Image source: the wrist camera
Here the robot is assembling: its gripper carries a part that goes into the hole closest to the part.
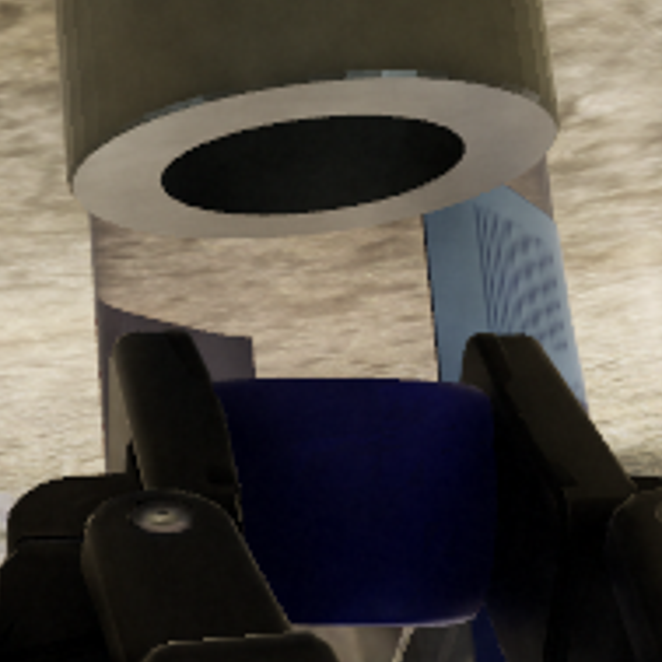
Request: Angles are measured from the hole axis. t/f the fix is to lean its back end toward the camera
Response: true

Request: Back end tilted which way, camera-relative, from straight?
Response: Away from the camera.

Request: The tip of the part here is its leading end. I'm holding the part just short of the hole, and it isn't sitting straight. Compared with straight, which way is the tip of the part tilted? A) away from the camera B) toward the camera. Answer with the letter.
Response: B

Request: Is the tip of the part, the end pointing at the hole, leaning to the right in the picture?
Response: Yes

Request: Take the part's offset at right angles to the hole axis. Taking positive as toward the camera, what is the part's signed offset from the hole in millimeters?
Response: +7 mm
